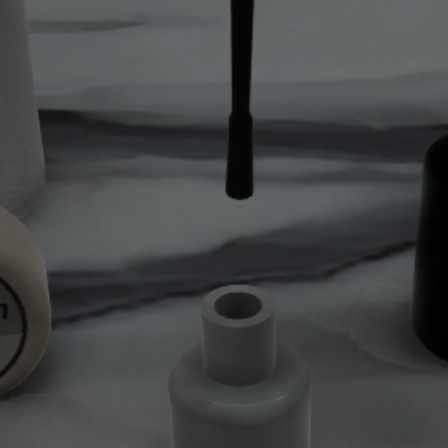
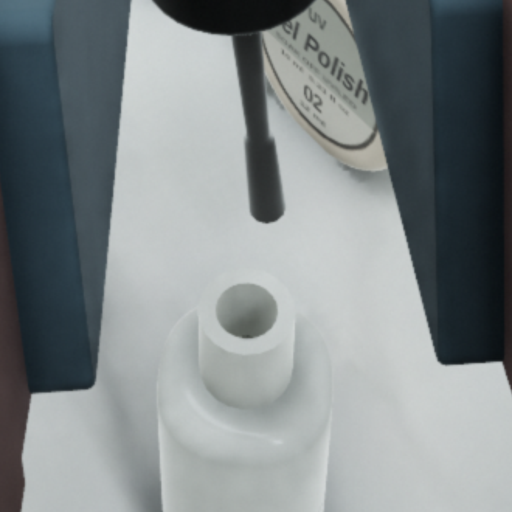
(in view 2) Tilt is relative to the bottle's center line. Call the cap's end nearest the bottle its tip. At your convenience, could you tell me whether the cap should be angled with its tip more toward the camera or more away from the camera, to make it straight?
Toward
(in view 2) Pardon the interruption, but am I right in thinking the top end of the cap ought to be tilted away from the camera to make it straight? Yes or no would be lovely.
Yes
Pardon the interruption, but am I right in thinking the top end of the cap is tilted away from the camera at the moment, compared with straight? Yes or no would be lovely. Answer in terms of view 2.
No
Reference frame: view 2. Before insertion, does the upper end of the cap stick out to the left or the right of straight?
left
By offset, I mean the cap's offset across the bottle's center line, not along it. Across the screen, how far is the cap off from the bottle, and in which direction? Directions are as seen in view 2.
2.0 mm to the right
